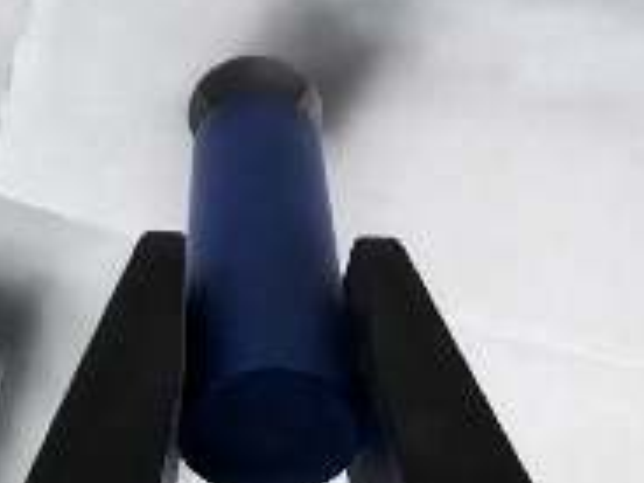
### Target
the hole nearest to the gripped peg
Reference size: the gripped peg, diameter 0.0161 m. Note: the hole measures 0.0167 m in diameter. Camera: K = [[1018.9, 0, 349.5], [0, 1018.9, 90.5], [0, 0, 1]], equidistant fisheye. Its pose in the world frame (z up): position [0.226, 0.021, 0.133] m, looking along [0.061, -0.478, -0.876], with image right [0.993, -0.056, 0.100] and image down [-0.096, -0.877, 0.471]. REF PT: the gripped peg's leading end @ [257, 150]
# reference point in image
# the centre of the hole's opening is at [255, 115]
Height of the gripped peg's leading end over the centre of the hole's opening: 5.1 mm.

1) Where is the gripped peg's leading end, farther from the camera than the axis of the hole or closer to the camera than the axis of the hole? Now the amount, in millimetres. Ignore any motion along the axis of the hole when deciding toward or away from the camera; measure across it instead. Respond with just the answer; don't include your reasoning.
2.1 mm farther
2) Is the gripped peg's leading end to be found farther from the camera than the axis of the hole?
Yes
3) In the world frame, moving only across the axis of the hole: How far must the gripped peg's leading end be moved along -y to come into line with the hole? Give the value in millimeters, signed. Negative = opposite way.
-2.1
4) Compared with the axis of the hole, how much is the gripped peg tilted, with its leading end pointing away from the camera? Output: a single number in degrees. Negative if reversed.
1.3
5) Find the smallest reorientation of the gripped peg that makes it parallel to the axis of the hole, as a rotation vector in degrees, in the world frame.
[1, 0, 0]
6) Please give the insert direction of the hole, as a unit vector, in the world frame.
[0.00, 0.00, -1.00]
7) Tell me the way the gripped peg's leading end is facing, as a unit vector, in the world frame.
[0.00, -0.02, -1.00]
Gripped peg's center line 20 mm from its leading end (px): [260, 244]
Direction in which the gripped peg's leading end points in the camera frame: [-0.10, -0.45, 0.89]
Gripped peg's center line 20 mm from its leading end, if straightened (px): [261, 247]
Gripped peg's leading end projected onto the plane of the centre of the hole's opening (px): [256, 129]
